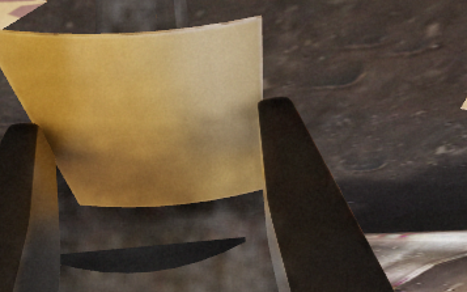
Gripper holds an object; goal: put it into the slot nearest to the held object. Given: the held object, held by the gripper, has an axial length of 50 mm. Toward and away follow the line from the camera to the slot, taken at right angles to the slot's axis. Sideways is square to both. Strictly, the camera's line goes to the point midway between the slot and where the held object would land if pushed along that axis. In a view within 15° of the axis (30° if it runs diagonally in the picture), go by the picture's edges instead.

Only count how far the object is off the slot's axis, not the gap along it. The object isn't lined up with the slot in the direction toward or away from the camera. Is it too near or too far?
Too far
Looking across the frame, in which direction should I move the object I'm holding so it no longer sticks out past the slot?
To the left.
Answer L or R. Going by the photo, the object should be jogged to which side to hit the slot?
L
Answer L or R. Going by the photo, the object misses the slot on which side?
R
